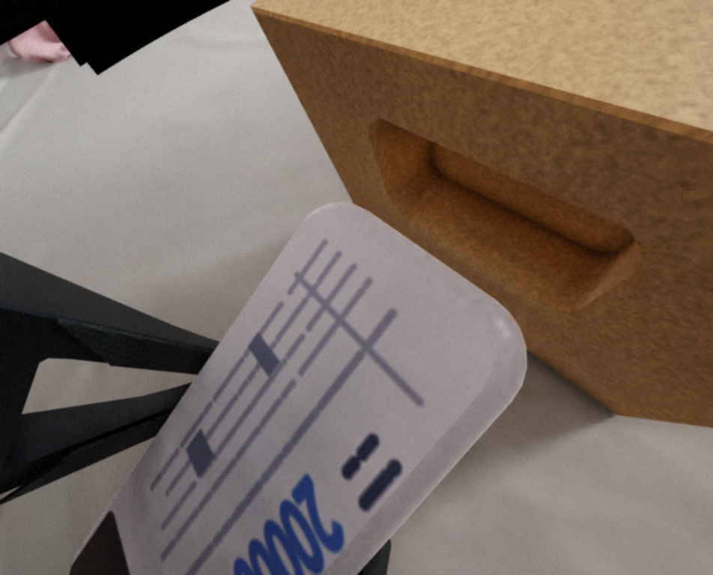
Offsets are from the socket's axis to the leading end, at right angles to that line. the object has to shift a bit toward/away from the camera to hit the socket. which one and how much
toward, 3.1 mm
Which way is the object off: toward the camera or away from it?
Away from the camera, 3.1 mm.
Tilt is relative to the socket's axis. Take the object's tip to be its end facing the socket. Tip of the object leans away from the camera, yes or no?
No
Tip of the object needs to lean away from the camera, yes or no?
Yes
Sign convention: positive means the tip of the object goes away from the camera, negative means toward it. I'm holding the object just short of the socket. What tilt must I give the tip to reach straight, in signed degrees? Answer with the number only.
14
